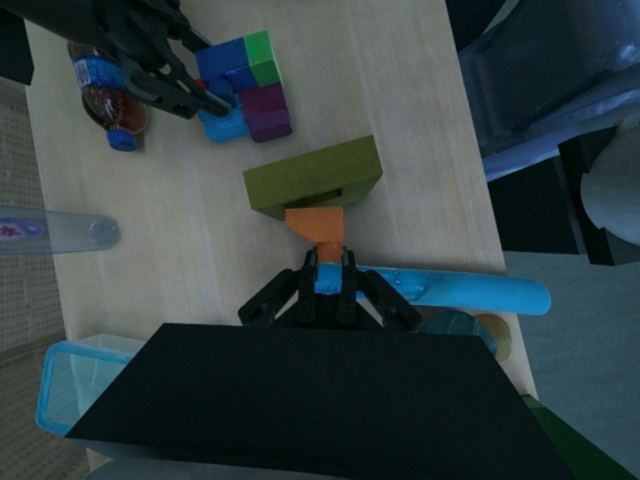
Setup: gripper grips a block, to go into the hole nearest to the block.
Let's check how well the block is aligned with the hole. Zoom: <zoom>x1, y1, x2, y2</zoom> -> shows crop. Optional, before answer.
<zoom>260, 150, 380, 270</zoom>
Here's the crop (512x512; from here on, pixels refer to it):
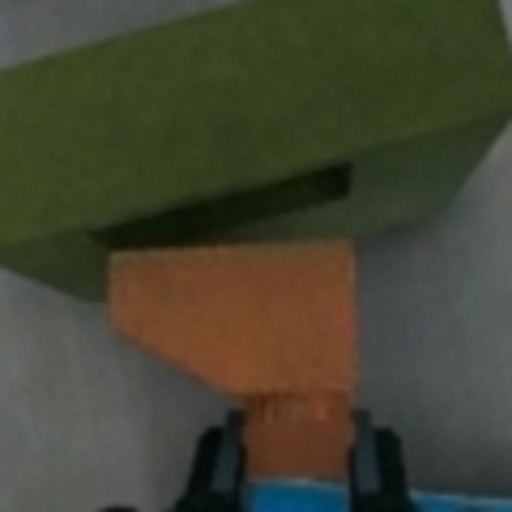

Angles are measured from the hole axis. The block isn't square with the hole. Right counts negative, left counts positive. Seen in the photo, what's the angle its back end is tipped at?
12°

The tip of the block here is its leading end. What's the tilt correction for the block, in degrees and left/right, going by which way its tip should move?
12° left

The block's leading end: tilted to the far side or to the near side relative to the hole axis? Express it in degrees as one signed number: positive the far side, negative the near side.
8

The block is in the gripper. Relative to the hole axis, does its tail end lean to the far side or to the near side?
Near side

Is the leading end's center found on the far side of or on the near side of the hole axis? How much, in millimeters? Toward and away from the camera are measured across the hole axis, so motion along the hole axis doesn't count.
Unclear from this view: probably between 4.0 mm to the near side and 15.0 mm to the far side. I'd look again from closer, or from another side.

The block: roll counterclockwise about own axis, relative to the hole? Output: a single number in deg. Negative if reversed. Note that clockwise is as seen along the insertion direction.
0
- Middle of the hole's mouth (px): (225, 213)
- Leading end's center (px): (235, 262)
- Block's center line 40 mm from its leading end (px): (239, 412)
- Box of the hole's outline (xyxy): [84, 160, 354, 257]
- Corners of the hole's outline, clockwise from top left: (84, 232), (354, 160), (347, 197), (119, 257)
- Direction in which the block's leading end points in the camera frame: [-0.03, -0.99, 0.15]
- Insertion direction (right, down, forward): [-0.24, -0.97, 0.03]
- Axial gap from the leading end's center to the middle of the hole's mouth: 10.8 mm
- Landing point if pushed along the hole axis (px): (225, 223)
